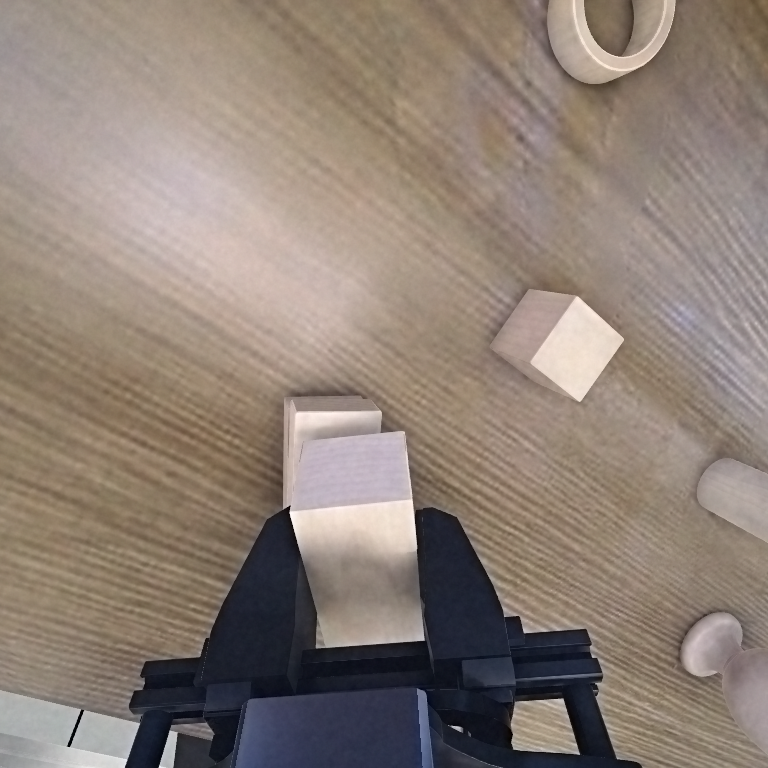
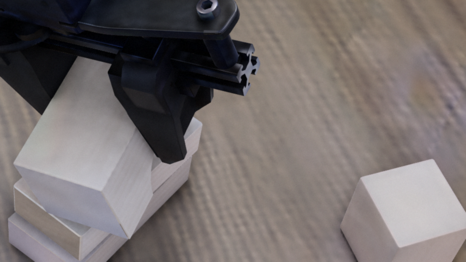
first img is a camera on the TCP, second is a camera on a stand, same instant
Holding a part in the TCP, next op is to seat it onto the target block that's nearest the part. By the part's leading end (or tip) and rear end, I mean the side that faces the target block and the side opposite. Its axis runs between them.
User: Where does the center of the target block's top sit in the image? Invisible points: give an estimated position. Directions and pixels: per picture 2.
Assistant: [111, 152]
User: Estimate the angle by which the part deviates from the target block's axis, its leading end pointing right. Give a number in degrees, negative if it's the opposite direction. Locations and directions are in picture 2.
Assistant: 19
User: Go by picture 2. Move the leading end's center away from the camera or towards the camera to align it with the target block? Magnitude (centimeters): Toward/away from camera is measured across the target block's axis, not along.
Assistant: away, 0.45 cm
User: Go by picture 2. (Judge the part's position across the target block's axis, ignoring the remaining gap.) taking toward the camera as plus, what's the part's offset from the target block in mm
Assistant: +4.5 mm
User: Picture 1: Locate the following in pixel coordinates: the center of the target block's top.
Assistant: [334, 497]
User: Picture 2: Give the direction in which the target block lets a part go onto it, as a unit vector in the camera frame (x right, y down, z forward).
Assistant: [-0.14, 0.61, 0.78]
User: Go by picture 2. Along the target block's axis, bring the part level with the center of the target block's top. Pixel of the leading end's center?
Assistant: [130, 165]
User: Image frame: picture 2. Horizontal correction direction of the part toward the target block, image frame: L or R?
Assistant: L
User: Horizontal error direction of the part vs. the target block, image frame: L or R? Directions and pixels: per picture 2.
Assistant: R
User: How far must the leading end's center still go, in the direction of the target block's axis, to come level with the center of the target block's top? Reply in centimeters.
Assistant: 1.20 cm
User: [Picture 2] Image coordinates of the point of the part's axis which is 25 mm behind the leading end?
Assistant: [109, 97]
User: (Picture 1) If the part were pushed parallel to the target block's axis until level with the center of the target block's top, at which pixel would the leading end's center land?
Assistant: [357, 496]
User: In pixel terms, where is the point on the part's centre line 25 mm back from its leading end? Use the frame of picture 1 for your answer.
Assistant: [366, 579]
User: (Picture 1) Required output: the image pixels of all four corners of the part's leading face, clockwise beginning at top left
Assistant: [302, 440], [404, 429], [418, 574], [334, 582]
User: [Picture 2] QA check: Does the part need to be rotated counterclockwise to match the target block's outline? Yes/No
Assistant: No
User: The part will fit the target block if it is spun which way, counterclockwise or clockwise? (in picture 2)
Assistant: clockwise
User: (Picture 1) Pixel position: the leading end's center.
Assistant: [366, 513]
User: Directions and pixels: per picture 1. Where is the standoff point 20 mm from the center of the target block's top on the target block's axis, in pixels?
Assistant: [347, 529]
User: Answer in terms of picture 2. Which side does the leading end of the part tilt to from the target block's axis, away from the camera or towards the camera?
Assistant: away
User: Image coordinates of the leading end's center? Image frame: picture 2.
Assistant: [133, 142]
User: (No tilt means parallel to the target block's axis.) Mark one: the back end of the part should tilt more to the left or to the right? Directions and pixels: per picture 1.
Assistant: right
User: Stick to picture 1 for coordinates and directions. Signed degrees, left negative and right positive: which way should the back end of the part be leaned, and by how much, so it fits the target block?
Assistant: +18°
